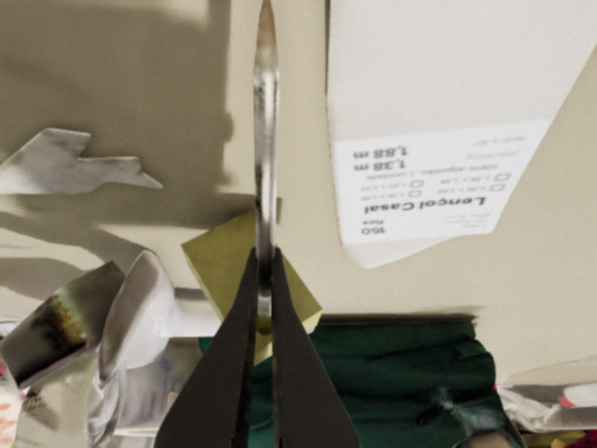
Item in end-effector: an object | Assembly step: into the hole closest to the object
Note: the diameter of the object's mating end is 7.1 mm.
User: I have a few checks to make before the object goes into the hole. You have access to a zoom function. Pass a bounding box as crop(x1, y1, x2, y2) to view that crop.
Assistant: crop(220, 260, 320, 360)
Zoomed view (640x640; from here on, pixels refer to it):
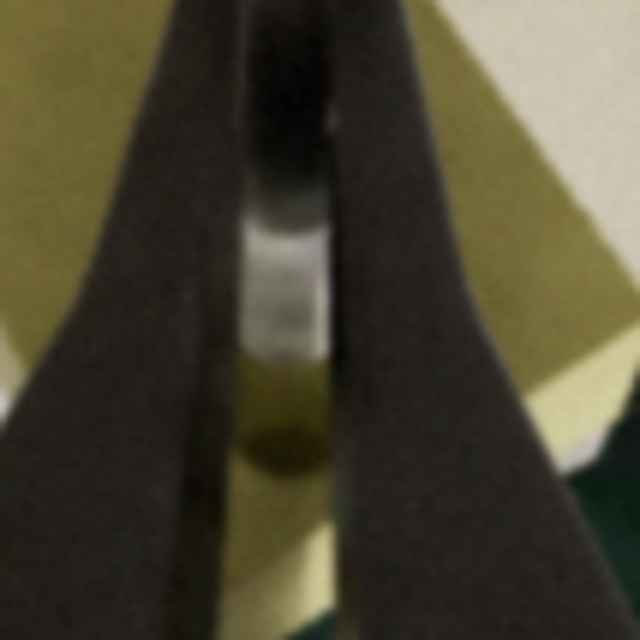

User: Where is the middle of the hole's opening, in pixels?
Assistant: (290, 411)

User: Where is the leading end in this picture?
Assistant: (289, 324)

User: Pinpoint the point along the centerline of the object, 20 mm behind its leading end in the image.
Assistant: (289, 140)

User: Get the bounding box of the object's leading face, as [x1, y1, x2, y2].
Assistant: [237, 282, 340, 367]

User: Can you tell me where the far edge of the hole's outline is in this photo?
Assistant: (292, 345)

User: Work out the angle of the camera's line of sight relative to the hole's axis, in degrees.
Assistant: 17

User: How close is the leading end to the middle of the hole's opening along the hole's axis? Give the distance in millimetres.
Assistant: 21.9 mm

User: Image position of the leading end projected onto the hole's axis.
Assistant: (294, 315)

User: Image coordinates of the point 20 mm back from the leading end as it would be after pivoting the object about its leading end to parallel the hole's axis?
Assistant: (292, 218)

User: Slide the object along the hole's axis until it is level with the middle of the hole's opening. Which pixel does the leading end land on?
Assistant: (285, 419)

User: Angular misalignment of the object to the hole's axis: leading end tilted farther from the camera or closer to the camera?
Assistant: closer
